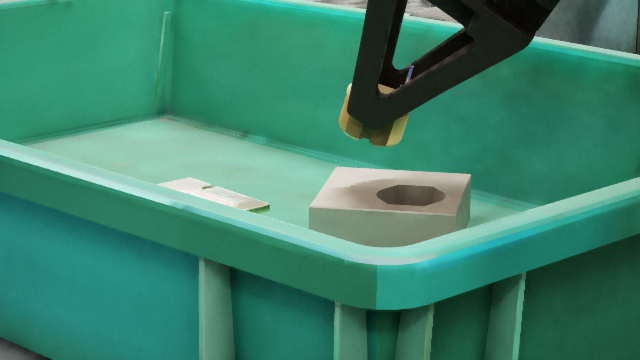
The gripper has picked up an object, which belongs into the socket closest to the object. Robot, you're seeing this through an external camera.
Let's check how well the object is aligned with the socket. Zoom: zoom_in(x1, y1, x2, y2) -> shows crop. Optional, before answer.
zoom_in(220, 0, 520, 300)
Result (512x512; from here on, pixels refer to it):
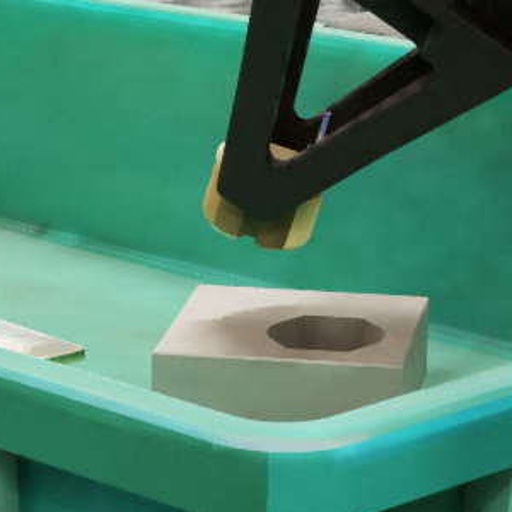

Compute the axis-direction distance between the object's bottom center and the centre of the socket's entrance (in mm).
23.7 mm

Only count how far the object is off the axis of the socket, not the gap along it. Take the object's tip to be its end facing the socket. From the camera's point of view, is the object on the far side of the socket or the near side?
The far side

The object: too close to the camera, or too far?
Too far

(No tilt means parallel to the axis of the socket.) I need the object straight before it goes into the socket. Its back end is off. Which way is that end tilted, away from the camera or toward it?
Toward the camera.

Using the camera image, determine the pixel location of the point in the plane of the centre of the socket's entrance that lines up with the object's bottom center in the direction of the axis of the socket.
[251, 327]

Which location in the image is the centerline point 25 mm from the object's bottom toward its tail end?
[283, 135]

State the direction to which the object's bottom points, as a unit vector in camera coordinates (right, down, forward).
[-0.27, 0.89, 0.37]

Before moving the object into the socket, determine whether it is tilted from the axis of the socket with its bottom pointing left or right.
left

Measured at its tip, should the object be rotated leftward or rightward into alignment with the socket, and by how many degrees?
Rightward, 16°

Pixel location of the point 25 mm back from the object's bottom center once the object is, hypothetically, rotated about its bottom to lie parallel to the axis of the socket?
[254, 128]

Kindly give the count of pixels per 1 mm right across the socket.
4.2
